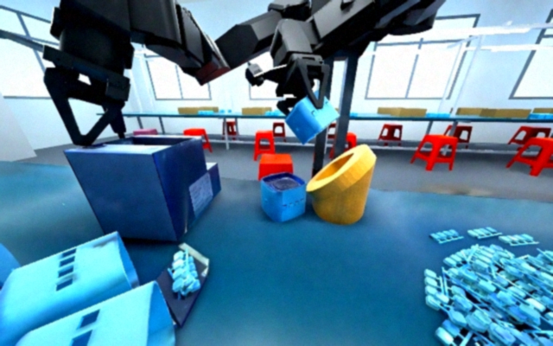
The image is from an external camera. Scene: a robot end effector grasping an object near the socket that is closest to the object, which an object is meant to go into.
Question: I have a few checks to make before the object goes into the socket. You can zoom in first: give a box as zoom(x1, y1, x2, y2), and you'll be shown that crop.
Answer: zoom(260, 80, 390, 210)
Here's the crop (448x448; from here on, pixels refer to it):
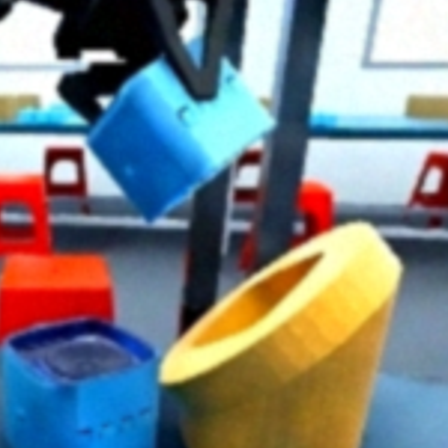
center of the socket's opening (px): [253, 302]
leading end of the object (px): [210, 177]
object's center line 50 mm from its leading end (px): [157, 110]
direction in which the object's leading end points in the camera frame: [0.61, 0.79, 0.01]
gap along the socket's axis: 72.7 mm
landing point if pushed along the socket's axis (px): [288, 272]
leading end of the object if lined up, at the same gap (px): [174, 207]
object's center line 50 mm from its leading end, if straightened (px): [155, 111]
